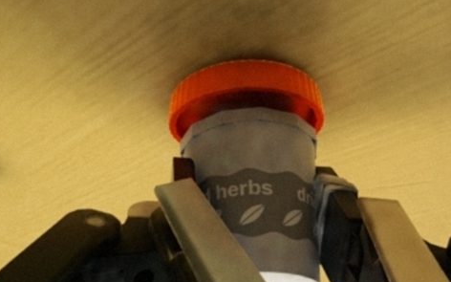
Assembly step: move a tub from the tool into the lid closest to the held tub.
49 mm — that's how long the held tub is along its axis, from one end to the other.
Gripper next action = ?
Swing the tub's tail end 4° to the far side, pivoting on its leading end. Shift the tub 0.33 cm to the near side. Then slide it straight in.
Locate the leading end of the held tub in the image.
(247, 144)
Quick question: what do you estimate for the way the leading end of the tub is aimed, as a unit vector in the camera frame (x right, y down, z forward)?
[0.02, -0.87, 0.49]
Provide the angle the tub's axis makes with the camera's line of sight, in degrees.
60
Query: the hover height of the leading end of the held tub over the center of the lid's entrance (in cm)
0.49
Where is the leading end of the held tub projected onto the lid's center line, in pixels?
(245, 140)
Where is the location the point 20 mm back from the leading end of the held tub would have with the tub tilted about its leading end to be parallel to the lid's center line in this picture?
(249, 200)
